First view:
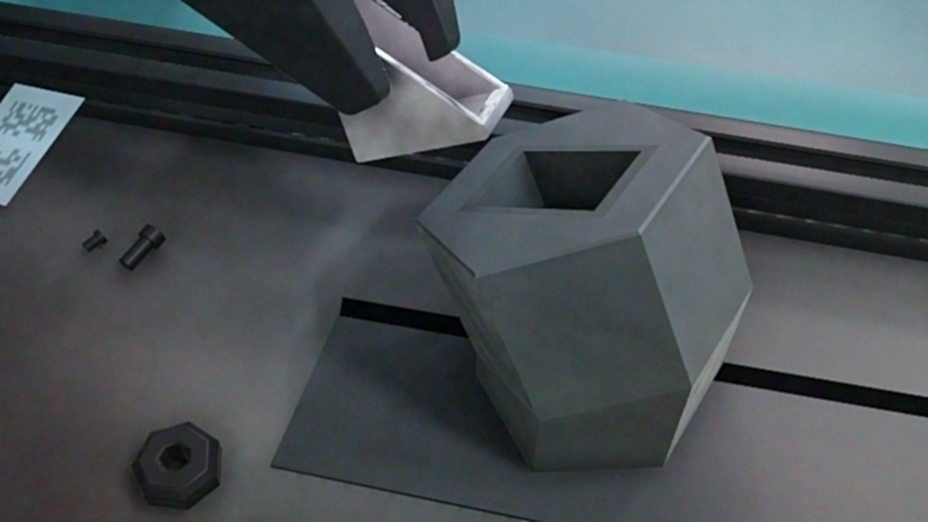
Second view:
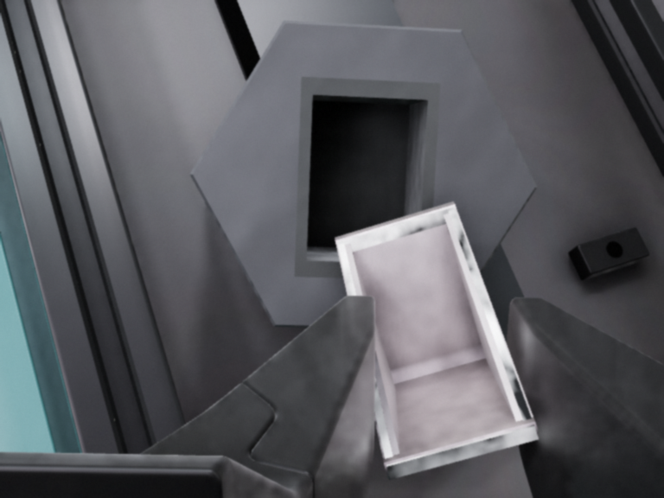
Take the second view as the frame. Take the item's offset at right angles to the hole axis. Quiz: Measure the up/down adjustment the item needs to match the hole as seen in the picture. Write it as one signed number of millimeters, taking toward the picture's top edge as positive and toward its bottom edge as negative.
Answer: +17.9 mm
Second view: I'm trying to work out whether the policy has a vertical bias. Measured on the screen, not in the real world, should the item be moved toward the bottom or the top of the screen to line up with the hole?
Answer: Top
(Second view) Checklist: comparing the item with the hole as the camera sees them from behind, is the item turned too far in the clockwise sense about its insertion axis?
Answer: No
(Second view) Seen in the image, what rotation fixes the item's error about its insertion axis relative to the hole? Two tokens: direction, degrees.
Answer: clockwise 20
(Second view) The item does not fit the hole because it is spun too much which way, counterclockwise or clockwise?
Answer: counterclockwise
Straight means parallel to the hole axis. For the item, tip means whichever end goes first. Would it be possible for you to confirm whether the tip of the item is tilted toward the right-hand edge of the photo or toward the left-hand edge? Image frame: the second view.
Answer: It is tilted toward the right-hand edge.
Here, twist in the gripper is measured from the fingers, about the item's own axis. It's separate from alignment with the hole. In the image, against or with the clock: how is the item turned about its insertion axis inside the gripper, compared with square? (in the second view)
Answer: against the clock
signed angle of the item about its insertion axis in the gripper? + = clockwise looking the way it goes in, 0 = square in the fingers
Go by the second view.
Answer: -17°
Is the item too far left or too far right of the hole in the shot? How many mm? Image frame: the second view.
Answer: Right, 6.4 mm
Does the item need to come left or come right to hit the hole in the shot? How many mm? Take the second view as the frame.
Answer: Left, 6.4 mm
